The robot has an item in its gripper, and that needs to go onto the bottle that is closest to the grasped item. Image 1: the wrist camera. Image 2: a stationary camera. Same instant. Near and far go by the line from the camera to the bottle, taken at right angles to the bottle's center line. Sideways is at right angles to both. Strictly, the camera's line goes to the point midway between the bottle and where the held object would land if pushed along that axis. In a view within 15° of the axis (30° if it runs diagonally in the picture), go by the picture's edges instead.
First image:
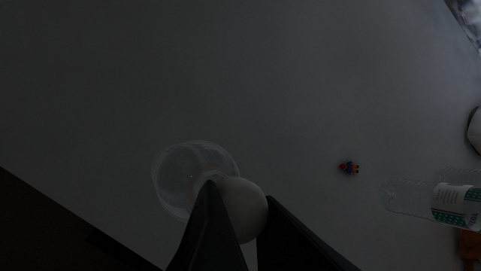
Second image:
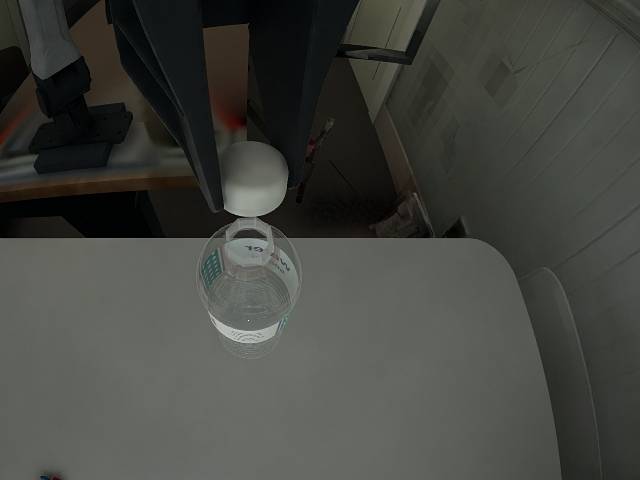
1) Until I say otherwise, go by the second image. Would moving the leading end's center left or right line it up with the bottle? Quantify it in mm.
0 mm
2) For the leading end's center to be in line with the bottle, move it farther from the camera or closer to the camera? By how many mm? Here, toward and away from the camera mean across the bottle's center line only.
3 mm closer
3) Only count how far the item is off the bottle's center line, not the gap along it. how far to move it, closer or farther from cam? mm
closer, 3 mm
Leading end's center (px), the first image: [231, 206]
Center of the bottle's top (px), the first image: [216, 190]
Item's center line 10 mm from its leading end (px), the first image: [239, 211]
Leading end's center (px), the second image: [249, 186]
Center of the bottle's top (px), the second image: [249, 236]
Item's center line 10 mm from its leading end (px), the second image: [250, 168]
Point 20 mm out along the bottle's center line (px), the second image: [249, 212]
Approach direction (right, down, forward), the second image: [-0.20, 0.49, 0.85]
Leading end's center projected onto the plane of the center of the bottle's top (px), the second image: [248, 230]
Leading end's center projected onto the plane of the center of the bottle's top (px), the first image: [213, 195]
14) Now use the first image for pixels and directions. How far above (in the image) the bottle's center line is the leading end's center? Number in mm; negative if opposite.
-3
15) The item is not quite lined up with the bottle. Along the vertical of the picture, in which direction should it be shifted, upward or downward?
Upward
